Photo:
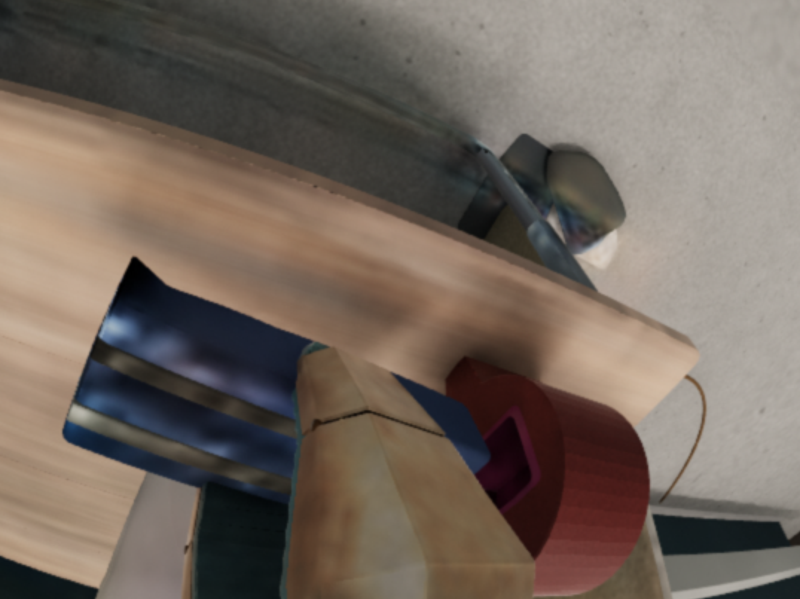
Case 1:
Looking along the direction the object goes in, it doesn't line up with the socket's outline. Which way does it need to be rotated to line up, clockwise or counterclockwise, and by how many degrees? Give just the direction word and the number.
clockwise 9
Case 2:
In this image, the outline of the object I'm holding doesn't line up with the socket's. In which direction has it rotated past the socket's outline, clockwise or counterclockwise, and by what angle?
Counterclockwise, 9°.
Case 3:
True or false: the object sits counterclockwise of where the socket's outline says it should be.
True.
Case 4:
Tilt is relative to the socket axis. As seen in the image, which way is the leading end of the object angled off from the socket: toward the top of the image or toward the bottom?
bottom
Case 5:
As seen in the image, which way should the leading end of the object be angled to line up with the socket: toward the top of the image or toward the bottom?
top
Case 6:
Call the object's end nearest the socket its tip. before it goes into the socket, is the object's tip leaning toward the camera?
no
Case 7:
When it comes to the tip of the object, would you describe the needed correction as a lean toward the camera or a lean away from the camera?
Toward
